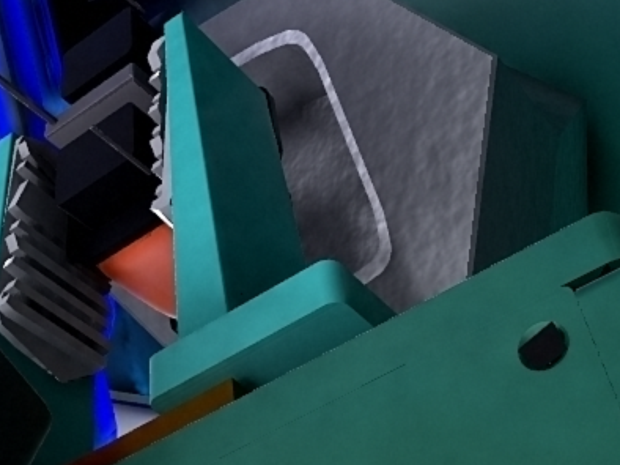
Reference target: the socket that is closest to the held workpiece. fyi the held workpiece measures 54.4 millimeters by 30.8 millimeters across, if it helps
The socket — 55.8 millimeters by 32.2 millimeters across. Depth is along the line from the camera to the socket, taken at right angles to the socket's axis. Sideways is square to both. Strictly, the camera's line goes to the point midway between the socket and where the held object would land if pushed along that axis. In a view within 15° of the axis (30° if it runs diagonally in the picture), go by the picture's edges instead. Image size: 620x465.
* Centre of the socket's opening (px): (277, 172)
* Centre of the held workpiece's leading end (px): (227, 207)
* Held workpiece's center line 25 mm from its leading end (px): (143, 139)
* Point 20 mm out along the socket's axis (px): (231, 142)
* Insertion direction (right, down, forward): [0.49, 0.32, 0.81]
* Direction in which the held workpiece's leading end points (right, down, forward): [0.63, 0.54, 0.56]
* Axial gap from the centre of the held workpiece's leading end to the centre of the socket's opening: 12 mm
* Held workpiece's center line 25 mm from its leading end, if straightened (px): (159, 170)

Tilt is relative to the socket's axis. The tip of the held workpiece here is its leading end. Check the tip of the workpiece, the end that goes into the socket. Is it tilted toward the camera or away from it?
Toward the camera

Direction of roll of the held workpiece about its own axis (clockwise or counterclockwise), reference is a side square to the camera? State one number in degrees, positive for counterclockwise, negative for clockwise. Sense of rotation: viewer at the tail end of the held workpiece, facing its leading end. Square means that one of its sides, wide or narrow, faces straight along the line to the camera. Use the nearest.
-31

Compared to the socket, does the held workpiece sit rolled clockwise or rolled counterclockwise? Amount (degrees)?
0°

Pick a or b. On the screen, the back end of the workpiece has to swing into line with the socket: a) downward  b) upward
a

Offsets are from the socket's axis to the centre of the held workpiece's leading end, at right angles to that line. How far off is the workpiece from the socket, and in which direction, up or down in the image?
11 mm down
